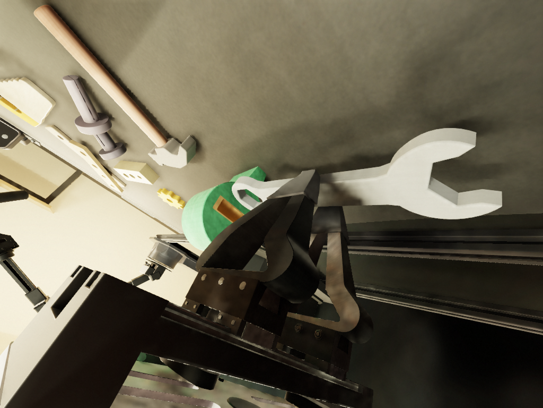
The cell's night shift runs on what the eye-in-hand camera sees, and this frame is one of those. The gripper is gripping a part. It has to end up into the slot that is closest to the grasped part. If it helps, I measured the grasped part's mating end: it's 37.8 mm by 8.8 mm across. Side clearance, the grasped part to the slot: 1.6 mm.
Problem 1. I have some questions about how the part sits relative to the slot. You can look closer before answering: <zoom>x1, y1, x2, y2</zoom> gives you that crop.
<zoom>150, 90, 380, 320</zoom>
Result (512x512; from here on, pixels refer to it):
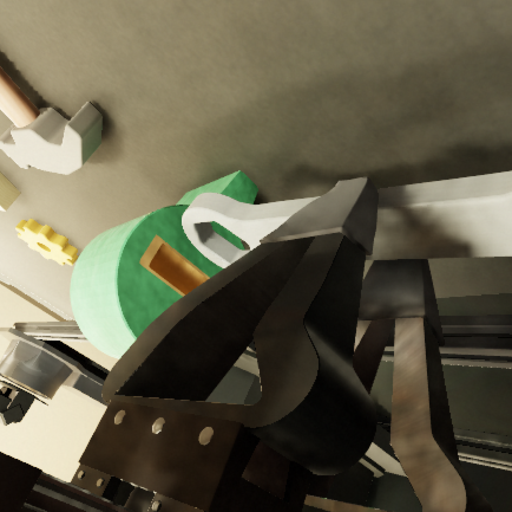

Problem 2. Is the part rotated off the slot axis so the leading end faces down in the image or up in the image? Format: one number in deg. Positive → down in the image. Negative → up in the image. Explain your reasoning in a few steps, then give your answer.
Leading end at (200, 239)
50 mm back along its center line: (288, 232)
If it were straight, that would be at (283, 217)
The difference has a component of 16.2 px down in the image
At about 3.02 px/mm, that's 16.2 / 3.02 = 5.4 mm
Its tail end leans asin(5.4 / 50) = 6° that way, so its leading end points up in the image
So: -6

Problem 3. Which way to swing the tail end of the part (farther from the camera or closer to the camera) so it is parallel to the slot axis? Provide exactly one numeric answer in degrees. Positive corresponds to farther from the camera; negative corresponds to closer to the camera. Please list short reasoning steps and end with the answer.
Leading end at (200, 239)
50 mm back along its center line: (288, 232)
If it were straight, that would be at (283, 217)
The difference has a component of 2.6 px farther from the camera
At about 2.16 px/mm, that's 2.6 / 2.16 = 1.2 mm
Its tail end leans asin(1.2 / 50) = 1° that way, so its leading end points closer to the camera
So: -1

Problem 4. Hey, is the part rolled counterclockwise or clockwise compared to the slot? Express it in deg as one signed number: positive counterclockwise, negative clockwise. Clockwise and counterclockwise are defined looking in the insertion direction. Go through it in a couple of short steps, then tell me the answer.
Across its leading end, its midline runs from (189, 226) to (211, 251)
Matched to the slot, that would run from (188, 228) to (212, 250)
So it's rolled about 5° clockwise
So: -5

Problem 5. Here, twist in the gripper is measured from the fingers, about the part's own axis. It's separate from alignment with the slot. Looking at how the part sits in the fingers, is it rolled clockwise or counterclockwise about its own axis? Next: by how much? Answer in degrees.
5° clockwise
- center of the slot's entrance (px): (192, 283)
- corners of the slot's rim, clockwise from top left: (162, 242), (231, 298), (220, 321), (147, 266)
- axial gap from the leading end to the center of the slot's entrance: 10.8 mm
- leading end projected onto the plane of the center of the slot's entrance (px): (186, 243)
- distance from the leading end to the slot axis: 17.0 mm
